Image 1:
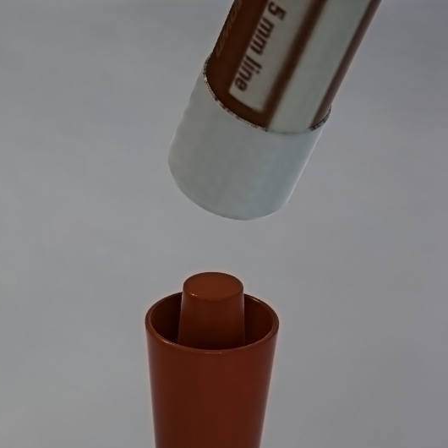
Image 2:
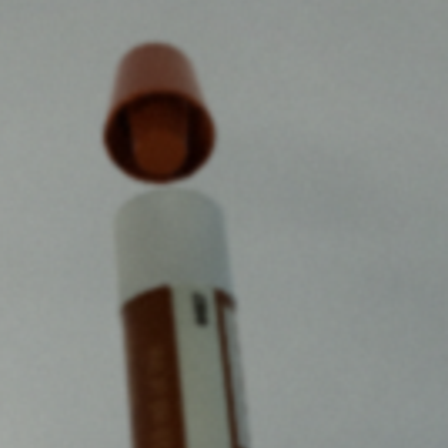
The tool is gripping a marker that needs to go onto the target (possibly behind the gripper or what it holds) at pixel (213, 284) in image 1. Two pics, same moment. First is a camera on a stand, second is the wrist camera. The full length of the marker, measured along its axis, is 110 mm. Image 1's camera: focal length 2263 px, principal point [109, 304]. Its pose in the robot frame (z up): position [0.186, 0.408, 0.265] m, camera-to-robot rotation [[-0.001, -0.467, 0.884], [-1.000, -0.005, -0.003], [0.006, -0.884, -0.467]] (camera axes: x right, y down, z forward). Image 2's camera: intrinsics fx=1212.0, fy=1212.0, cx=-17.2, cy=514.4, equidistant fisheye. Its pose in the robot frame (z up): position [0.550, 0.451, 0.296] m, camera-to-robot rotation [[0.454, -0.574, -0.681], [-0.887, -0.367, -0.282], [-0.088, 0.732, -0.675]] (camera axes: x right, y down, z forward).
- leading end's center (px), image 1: [227, 176]
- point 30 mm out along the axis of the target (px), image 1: [219, 84]
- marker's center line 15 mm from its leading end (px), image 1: [263, 96]
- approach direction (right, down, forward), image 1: [-0.01, 0.88, 0.47]
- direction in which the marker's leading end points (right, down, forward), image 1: [-0.28, 0.66, 0.70]
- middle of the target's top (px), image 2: [160, 154]
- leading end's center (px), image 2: [167, 218]
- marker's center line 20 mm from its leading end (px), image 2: [179, 331]
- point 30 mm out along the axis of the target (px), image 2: [166, 257]
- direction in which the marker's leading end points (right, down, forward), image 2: [-0.02, -0.94, 0.33]
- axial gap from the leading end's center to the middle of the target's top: 17 mm
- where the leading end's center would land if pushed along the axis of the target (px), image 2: [164, 162]
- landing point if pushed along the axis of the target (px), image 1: [223, 288]
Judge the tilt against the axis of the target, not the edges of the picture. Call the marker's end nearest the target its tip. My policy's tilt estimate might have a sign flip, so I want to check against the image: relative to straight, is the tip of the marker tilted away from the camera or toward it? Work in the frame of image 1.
The tip is tilted away from the camera.
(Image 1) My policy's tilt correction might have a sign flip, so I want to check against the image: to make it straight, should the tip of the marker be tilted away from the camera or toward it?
The tip should be tilted toward the camera.
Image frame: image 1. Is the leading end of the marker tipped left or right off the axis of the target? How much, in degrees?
17 deg left
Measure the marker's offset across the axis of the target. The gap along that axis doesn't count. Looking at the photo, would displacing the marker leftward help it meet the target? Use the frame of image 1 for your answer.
Yes
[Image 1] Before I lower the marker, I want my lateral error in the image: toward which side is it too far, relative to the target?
The right.
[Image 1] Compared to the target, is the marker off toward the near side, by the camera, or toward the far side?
Toward the near side, 1 mm.
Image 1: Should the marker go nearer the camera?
No
